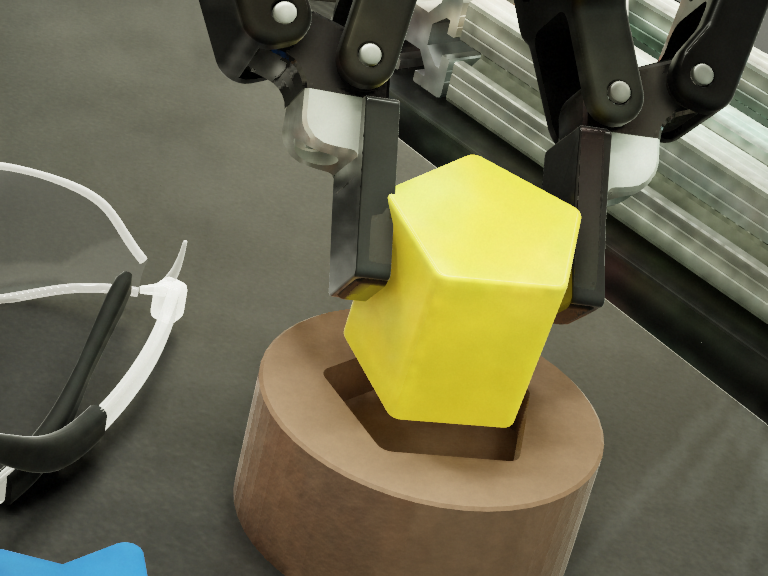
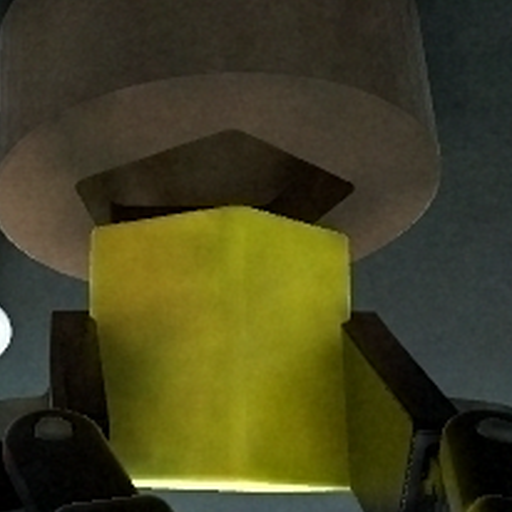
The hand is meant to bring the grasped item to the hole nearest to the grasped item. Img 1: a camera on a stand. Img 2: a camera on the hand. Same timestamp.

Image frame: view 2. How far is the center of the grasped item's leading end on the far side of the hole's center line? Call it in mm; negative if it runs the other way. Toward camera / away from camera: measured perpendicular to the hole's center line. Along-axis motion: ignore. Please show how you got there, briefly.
View 2: leading end at (213, 241), hole at (207, 207)
View 1: leading end at (440, 363), hole at (433, 400)
Let g be the gap along the axis, d the offset away from view 2's camera, and s the offset to the right in view 2
s ≈ 0.5 mm
In view 2 it looks 5.7 mm out along the axis: 0.88 g + 0.48 d = 5.7
In view 1 it looks 7.9 mm out along the axis: 0.85 g - 0.46 d + 0.26 s = 7.9
Solving: g = 7.8 mm, d = -2.5 mm
So: -2.5

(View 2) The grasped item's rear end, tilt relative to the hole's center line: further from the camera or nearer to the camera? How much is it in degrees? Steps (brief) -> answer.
If it were straight, the grasped item would be seen about 63° from end-on
It's seen about 75° from end-on
Its rear end leans 75 - 63 = 12° further from the camera, so its leading end points nearer to the camera
So: 12° further

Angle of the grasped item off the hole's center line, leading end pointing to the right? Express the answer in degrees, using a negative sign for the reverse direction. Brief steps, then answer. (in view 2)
Leading end at (213, 241)
30 mm back along its center line: (213, 425)
If it were straight, that would be at (222, 417)
The difference has a component of 9.8 px to the left
At about 6.56 px/mm, that's 9.8 / 6.56 = 1.5 mm
Its rear end leans asin(1.5 / 30) = 3° that way, so its leading end points to the right
So: +3
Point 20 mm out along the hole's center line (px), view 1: (455, 320)
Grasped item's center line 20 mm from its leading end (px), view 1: (464, 294)
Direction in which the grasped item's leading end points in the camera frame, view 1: [-0.23, 0.72, 0.65]
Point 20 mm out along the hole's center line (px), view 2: (213, 316)
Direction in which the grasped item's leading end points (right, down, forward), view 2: [0.04, -0.98, 0.20]
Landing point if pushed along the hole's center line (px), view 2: (210, 200)
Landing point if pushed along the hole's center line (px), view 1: (431, 394)
